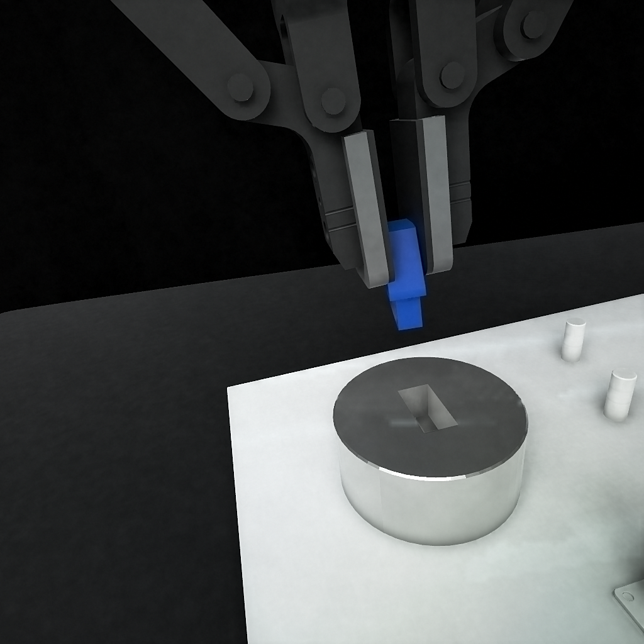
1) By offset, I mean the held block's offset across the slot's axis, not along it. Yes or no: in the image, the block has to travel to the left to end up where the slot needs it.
No
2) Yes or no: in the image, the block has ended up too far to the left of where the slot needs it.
Yes
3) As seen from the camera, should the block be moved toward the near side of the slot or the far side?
far
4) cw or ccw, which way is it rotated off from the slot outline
cw
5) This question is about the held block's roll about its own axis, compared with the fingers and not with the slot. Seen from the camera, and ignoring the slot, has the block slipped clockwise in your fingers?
Yes
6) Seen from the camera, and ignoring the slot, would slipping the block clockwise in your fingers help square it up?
No
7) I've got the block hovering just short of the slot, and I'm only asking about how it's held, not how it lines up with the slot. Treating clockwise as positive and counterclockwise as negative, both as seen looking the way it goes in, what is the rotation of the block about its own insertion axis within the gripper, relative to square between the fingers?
8°
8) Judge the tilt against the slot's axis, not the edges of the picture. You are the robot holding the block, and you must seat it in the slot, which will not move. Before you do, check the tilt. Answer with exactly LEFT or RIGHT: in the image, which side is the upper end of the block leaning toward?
LEFT
